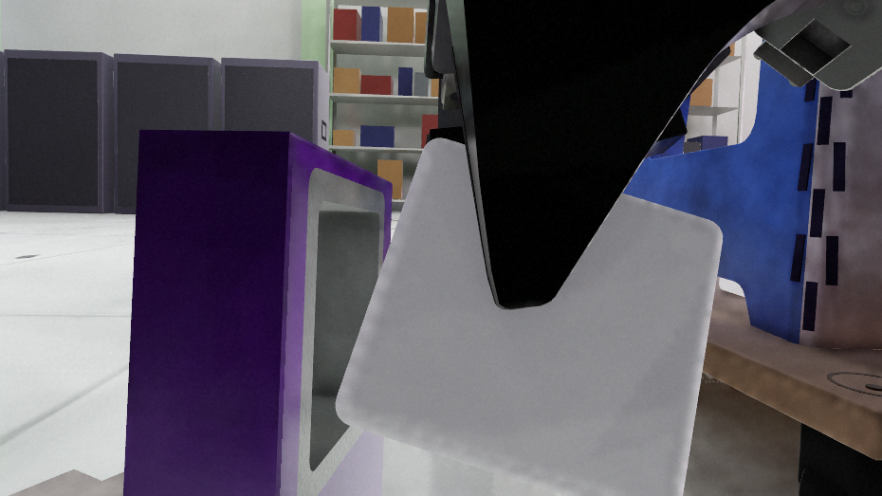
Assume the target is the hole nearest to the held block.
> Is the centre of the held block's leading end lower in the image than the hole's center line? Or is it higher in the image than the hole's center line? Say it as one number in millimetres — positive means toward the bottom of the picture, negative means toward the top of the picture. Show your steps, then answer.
Leading end at [386, 289], hole at [351, 317]
Gap along the axis ≈ 15.2 mm
Pushed straight in, it lands at [333, 286]
Its miss has a component of 29.9 px toward the top of the picture
Scale that way ≈ 3.39 px/mm
Offset = 29.9 / 3.39 = 8.8 mm
So: -8.8

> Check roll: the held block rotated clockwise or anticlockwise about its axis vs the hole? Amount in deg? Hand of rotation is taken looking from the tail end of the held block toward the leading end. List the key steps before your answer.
Across its leading end, its midline runs from [346, 408] to [422, 183]
Matched to the hole, that would run from [351, 402] to [422, 176]
So it's rolled about 17° clockwise
So: Clockwise, 17°

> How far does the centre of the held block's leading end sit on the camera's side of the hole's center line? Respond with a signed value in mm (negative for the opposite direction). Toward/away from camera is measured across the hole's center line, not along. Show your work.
Leading end at [386, 289], hole at [351, 317]
Gap along the axis ≈ 15.2 mm
Pushed straight in, it lands at [333, 286]
Its miss has a component of 20.6 px nearer to the camera
Scale that way ≈ 0.93 px/mm
Offset = 20.6 / 0.93 = 22.2 mm
So: +22.2

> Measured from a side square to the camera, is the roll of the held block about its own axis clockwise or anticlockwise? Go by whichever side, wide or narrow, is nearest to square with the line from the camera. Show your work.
Across its leading end, its midline runs from [346, 408] to [422, 183]
Square to the camera, that would run from [348, 406] to [422, 178]
So it's rolled about 9° clockwise
So: Clockwise

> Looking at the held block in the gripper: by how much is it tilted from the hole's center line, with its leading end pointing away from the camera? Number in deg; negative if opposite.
-7

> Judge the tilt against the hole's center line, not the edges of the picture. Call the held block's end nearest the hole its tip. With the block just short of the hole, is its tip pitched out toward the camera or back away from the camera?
Out toward the camera

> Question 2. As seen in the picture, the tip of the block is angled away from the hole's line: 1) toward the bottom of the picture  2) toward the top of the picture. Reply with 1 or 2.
2

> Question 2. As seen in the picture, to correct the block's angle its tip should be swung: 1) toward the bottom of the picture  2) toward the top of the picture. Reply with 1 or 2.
1

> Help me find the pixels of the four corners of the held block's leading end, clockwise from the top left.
[427, 133], [420, 217], [356, 405], [328, 413]

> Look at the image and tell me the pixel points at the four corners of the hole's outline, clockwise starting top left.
[319, 199], [380, 212], [373, 396], [308, 477]

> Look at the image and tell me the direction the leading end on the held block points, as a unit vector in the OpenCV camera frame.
[-0.95, -0.30, 0.03]

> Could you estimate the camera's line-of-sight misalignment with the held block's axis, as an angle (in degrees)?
85°

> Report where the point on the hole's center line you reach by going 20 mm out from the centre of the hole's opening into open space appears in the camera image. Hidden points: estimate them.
[414, 320]

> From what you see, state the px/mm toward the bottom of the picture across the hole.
3.2

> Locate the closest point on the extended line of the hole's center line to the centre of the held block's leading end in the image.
[399, 320]
